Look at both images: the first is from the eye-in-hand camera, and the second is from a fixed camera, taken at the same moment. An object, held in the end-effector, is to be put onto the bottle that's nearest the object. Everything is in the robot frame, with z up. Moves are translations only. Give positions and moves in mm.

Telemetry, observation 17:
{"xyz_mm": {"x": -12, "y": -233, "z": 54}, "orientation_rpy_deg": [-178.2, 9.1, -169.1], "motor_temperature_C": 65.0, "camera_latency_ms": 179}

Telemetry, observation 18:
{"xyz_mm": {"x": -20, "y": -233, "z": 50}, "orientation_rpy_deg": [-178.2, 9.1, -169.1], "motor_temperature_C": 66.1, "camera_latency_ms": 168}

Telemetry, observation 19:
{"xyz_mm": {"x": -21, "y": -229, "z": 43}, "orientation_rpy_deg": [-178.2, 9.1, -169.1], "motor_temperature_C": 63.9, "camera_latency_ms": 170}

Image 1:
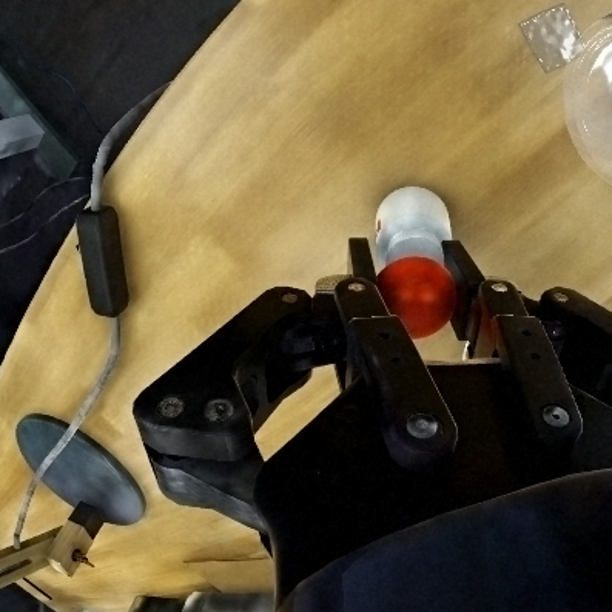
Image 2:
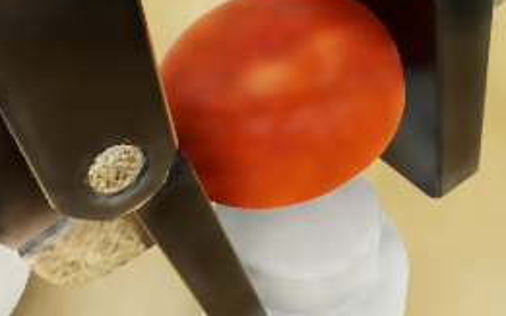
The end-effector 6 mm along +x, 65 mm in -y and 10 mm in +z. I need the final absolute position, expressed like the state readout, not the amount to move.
{"x": -15, "y": -294, "z": 53}
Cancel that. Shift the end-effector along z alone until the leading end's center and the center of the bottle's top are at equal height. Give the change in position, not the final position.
{"x": 0, "y": 0, "z": -14}
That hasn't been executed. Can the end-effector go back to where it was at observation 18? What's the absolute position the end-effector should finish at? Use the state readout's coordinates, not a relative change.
{"x": -20, "y": -233, "z": 50}
